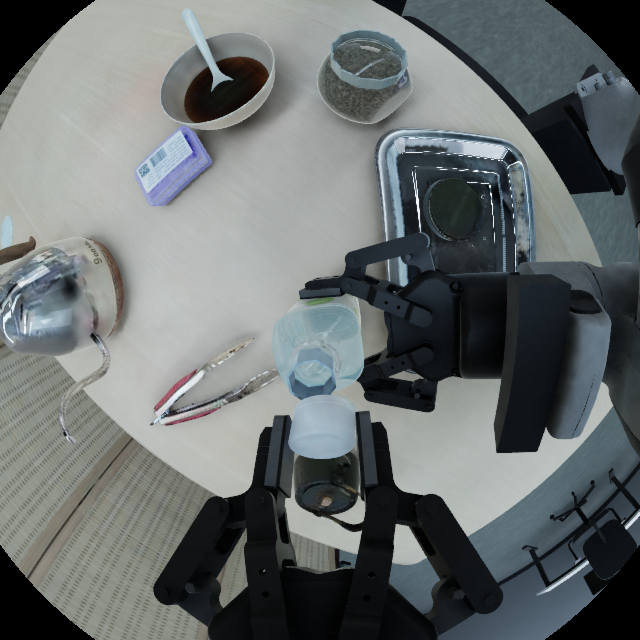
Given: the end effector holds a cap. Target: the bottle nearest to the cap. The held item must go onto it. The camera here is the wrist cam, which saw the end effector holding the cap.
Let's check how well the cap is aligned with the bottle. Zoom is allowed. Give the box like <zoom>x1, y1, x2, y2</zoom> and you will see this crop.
<zoom>260, 320, 380, 440</zoom>
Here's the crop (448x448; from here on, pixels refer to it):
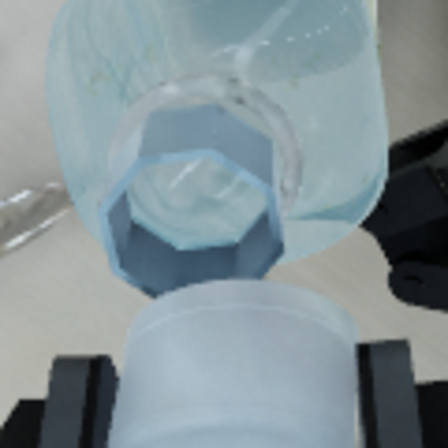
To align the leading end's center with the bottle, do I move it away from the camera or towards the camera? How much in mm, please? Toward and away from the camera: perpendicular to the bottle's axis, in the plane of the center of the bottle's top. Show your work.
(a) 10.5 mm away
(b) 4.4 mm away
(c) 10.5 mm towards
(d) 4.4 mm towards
Leading end at (242, 345), bottle at (191, 232)
Gap along the axis ≈ 12.4 mm
Pushed straight on, it lands at (243, 296)
Its miss has a component of 60.6 px away from the camera
Scale that way ≈ 5.79 px/mm
Offset = 60.6 / 5.79 = 10.5 mm
=> c
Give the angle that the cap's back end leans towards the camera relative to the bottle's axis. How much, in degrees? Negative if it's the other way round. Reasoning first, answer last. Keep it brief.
If it were straight, the cap would be seen about 36° from end-on
It's seen about 58° from end-on
Its back end leans 58 - 36 = 22° away from the camera, so its leading end points towards the camera
=> -22
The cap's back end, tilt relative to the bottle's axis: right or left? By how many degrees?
2° right
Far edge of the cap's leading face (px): (235, 400)
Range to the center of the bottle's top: 14.5 cm
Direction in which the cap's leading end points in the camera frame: [0.02, -0.62, 0.79]
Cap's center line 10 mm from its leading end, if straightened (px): (242, 389)
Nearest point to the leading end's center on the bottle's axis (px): (186, 278)
